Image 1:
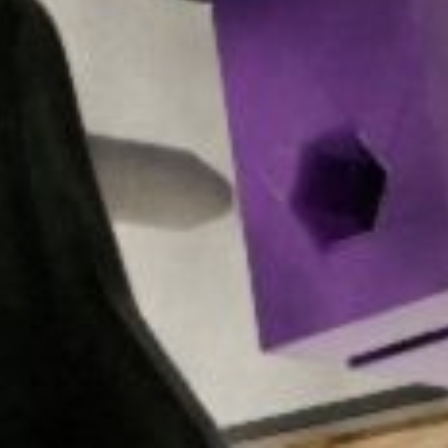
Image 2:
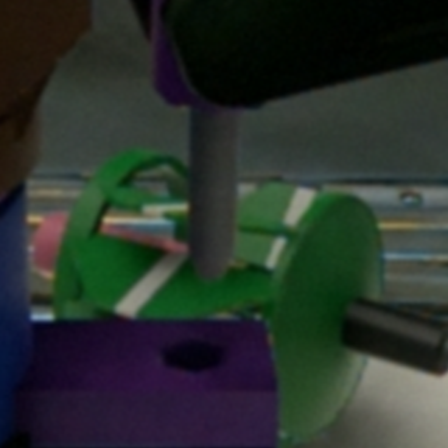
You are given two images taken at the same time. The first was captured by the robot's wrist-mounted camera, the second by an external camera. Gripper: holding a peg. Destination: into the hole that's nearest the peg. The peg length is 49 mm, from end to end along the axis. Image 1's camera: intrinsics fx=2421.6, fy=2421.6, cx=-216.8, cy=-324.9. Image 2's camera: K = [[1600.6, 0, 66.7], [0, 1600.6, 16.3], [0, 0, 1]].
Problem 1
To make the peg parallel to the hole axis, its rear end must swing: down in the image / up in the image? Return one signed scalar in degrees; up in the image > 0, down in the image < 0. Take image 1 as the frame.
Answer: +2.8

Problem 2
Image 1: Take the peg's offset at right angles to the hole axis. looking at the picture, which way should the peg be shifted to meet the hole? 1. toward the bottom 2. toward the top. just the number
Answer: 2
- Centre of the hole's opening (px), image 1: (336, 187)
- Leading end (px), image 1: (220, 197)
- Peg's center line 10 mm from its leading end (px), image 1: (115, 180)
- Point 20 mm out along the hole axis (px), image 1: (143, 140)
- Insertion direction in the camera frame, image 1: [0.80, 0.28, 0.53]
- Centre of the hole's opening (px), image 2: (192, 353)
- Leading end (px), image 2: (210, 276)
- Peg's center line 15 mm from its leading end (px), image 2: (213, 162)
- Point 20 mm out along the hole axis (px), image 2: (191, 202)
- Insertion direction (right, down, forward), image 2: [0.02, 0.97, 0.26]
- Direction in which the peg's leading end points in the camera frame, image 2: [0.00, 0.95, 0.31]
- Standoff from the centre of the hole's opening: 11.1 mm
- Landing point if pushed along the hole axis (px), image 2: (210, 359)
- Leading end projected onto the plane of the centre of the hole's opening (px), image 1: (324, 222)

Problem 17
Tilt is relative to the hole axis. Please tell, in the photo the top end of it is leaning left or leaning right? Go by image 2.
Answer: right

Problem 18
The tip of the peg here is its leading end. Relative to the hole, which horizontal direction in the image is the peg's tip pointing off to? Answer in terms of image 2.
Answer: Left
